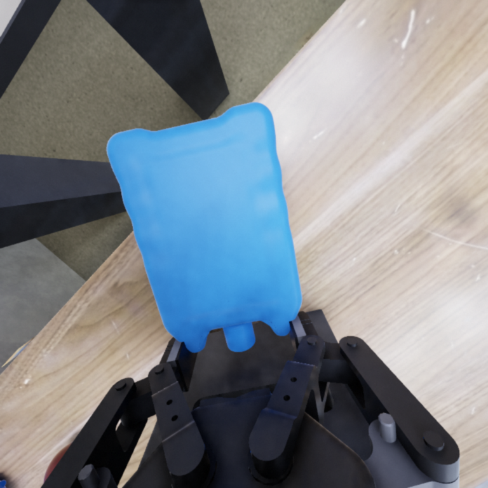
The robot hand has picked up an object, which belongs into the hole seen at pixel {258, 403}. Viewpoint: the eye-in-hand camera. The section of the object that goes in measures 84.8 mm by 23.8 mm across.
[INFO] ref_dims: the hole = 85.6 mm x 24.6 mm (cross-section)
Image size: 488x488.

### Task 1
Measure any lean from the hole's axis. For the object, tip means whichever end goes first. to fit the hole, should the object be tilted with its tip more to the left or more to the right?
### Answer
right

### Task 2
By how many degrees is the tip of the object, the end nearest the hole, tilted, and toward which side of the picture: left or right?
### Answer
4° to the left

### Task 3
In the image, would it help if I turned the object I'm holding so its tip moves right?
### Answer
Yes

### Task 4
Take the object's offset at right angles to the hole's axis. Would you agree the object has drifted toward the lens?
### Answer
No

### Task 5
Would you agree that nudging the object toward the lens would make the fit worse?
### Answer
No

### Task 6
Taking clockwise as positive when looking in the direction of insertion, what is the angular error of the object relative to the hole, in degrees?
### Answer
-3°

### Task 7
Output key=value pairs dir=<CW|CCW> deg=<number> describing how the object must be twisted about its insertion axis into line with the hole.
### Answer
dir=CW deg=3
